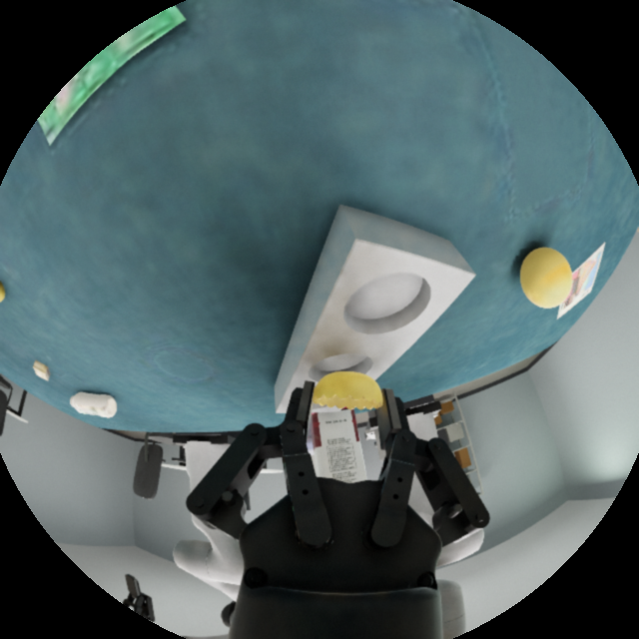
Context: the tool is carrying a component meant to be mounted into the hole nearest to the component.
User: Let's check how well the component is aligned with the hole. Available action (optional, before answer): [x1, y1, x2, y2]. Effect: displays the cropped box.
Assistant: [270, 280, 410, 420]
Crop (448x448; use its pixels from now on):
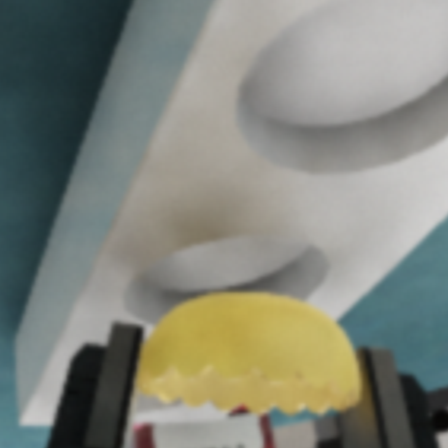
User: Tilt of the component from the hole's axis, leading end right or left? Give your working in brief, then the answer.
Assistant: Leading end at [253, 308]
10 mm back along its center line: [250, 353]
If it were straight, that would be at [262, 350]
The difference has a component of 12.4 px left
At about 4.77 px/mm, that's 12.4 / 4.77 = 2.6 mm
Its tail end leans asin(2.6 / 10) = 15° that way, so its leading end points right
Final answer: Right
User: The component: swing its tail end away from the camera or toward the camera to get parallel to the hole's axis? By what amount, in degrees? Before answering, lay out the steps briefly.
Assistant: Leading end at [253, 308]
10 mm back along its center line: [250, 353]
If it were straight, that would be at [262, 350]
The difference has a component of 1.9 px away from the camera
At about 1.57 px/mm, that's 1.9 / 1.57 = 1.2 mm
Its tail end leans asin(1.2 / 10) = 7° that way, so its leading end points toward the camera
Final answer: Toward, 7°
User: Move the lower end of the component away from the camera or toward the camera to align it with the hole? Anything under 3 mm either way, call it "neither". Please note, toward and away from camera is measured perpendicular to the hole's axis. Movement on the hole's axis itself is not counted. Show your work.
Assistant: Leading end at [253, 308], hole at [227, 288]
Gap along the axis ≈ 12.6 mm
Pushed straight in, it lands at [243, 257]
Its miss has a component of 27.3 px toward the camera
Scale that way ≈ 1.86 px/mm
Offset = 27.3 / 1.86 = 14.7 mm
Final answer: Away
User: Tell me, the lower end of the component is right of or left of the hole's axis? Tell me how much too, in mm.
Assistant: Right, 5.1 mm
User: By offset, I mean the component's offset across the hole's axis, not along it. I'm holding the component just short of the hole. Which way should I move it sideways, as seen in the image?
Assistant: Left.
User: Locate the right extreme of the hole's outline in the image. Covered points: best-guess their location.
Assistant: [329, 266]
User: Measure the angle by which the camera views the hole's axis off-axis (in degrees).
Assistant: 65°
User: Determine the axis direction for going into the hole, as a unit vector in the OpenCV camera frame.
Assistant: [-0.13, -0.78, 0.61]
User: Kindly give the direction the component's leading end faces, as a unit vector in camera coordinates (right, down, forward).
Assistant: [0.11, -0.87, 0.47]
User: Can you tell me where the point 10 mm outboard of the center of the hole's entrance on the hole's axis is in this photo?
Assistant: [234, 326]
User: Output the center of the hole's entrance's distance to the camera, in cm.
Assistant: 18.3 cm
